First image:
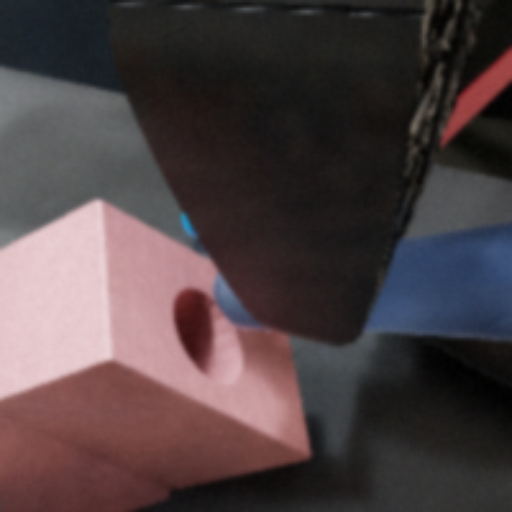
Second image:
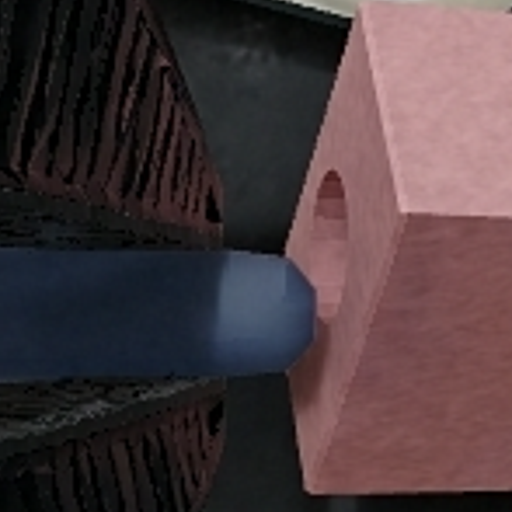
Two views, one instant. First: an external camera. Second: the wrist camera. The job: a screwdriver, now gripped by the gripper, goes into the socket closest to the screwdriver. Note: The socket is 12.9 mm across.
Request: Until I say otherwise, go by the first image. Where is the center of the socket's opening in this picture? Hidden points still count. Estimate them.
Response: (208, 335)
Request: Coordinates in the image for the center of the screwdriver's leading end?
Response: (220, 293)
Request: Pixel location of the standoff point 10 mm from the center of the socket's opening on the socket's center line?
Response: (274, 311)
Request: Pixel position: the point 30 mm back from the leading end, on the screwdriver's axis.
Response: (482, 283)
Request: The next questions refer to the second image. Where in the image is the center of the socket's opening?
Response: (328, 245)
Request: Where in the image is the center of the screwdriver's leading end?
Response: (315, 314)
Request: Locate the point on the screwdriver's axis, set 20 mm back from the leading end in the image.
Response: (56, 312)
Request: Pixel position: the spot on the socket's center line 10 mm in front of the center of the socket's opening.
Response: (204, 241)
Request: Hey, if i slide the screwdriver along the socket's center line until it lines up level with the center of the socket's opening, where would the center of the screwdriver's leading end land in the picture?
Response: (334, 314)
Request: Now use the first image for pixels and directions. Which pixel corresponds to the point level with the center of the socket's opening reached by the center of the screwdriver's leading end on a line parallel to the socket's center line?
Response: (210, 297)
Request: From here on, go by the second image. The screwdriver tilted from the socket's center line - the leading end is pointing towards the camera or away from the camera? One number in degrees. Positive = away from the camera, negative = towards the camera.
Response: -19
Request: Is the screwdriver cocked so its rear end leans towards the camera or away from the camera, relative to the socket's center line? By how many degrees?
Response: away, 19°
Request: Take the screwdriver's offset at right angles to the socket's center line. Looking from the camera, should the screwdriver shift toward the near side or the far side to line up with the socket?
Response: Far side
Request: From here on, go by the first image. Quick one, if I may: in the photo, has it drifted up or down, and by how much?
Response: Up, 4.4 mm
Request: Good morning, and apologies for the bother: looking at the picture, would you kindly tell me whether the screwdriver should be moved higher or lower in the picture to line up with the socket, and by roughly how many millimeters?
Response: Lower, by 4.4 mm
